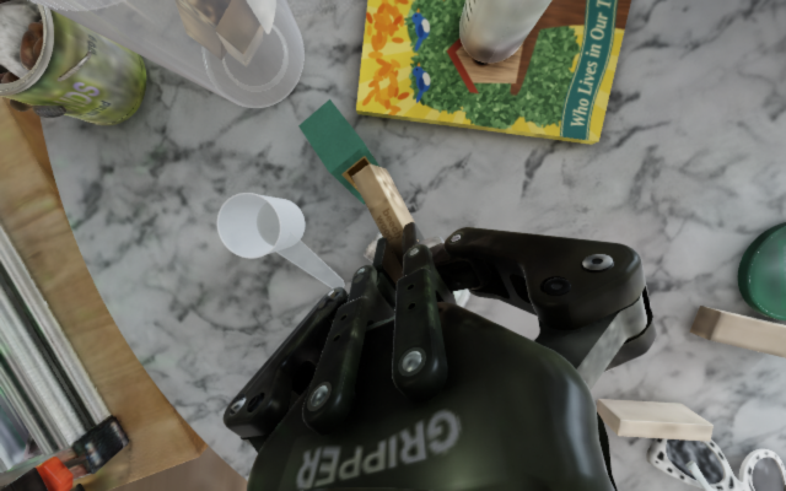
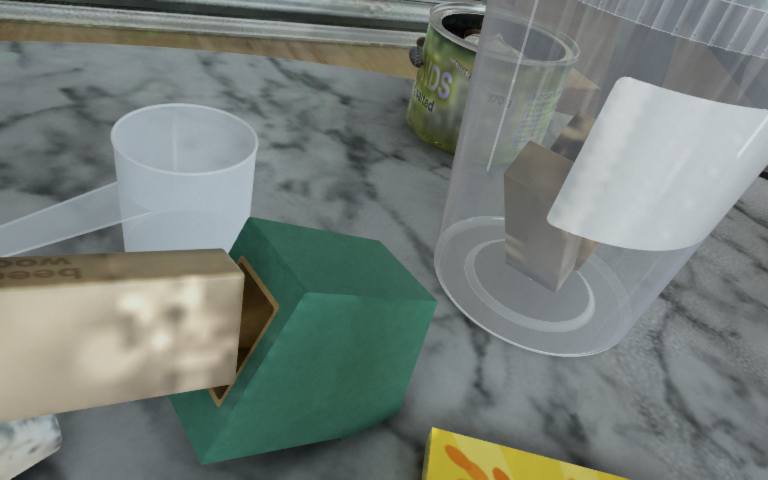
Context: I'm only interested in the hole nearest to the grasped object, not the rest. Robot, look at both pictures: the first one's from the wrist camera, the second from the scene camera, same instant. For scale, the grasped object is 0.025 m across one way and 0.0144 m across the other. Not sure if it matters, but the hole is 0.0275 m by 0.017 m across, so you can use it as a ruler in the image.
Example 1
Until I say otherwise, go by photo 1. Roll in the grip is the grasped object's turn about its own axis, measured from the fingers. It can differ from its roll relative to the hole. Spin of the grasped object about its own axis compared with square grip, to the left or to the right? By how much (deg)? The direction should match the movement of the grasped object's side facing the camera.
left, 8 degrees
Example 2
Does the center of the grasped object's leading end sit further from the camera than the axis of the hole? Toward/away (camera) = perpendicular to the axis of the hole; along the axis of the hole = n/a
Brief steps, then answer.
Photo 1: leading end at (369, 172), hole at (362, 176)
Photo 2: leading end at (230, 314), hole at (230, 330)
Let g be the gap along the axis, d the offset away from photo 1's camera, and s the offset to the right in photo 1
s ≈ 5.3 mm
In photo 1 it looks 0.4 mm out along the axis: 0.8 g + 0.6 d - 0.01 s = 0.4
In photo 2 it looks -3.3 mm across the axis (down is positive): 0.72 d + 0.69 s = -3.3
Solving: g = 7.8 mm, d = -9.7 mm
So: no
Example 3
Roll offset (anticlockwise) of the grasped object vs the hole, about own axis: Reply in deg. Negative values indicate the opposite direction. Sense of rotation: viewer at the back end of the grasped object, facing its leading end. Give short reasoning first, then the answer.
Across its leading end, its midline runs from (361, 178) to (378, 165)
Matched to the hole, that would run from (359, 178) to (379, 166)
So it's rolled about 16° anticlockwise
So: 16
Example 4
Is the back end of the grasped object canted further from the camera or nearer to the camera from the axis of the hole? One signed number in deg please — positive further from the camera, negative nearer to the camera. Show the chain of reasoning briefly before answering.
If it were straight, the grasped object would be seen about 53° from end-on
It's seen about 71° from end-on
Its back end leans 71 - 53 = 18° further from the camera, so its leading end points nearer to the camera
So: 18
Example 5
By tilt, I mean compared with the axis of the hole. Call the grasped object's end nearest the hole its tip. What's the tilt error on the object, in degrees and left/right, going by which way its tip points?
9° right
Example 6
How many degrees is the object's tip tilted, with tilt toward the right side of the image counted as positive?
9°
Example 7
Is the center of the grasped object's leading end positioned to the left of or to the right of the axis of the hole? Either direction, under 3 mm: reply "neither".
right
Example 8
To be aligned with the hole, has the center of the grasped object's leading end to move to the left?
yes
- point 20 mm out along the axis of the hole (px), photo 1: (377, 197)
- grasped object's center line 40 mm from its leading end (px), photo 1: (399, 228)
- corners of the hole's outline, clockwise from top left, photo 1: (343, 174), (364, 157), (379, 178), (361, 192)
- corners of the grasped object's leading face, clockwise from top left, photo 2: (224, 246), (246, 273), (236, 385), (216, 350)
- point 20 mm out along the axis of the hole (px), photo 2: (147, 330)
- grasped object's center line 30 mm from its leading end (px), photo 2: (66, 331)
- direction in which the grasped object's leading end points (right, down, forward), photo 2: [0.85, -0.03, 0.53]
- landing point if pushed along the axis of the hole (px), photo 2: (259, 315)
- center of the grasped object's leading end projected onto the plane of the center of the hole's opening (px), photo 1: (363, 164)
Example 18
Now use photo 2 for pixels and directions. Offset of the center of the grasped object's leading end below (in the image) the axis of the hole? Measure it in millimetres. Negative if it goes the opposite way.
-3.4
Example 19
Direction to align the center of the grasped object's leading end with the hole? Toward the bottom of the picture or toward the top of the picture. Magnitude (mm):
down, 3.4 mm
